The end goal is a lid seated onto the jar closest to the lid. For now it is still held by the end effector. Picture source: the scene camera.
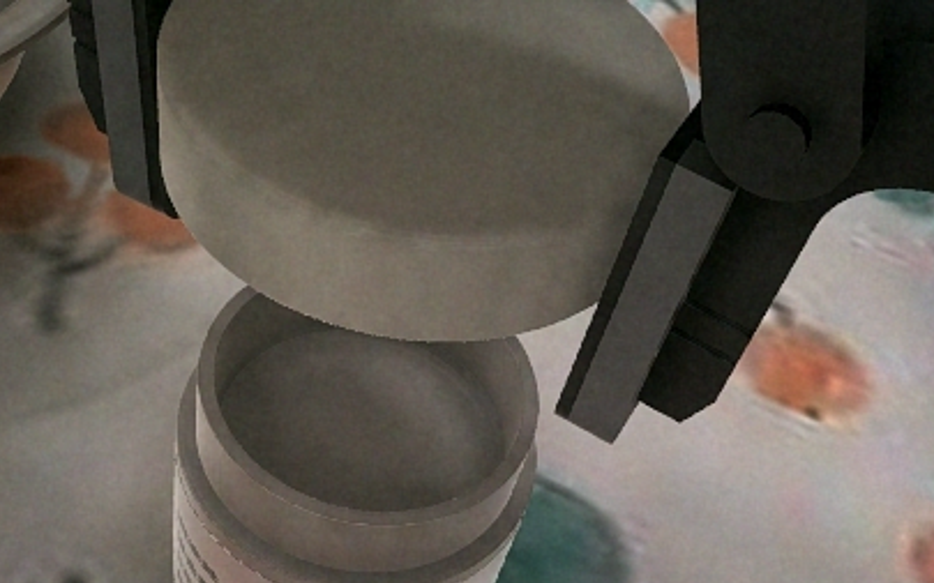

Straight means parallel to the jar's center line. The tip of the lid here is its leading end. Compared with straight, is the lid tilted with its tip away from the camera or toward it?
It's tilted with its tip toward the camera.
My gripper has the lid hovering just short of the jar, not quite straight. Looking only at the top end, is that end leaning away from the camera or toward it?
Away from the camera.
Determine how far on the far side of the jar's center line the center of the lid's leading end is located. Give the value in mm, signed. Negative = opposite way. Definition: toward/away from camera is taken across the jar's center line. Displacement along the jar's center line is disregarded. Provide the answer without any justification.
0.5
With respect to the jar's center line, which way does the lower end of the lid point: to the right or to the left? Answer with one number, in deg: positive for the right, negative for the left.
2
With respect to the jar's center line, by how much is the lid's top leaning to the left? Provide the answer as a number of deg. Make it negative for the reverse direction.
2
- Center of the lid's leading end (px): [413, 160]
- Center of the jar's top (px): [371, 379]
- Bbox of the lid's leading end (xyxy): [161, 15, 655, 342]
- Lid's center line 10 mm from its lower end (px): [427, 77]
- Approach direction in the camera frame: [-0.16, 0.57, 0.81]
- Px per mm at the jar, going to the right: 8.0
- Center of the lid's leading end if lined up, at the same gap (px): [418, 164]
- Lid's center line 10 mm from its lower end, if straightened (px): [430, 81]
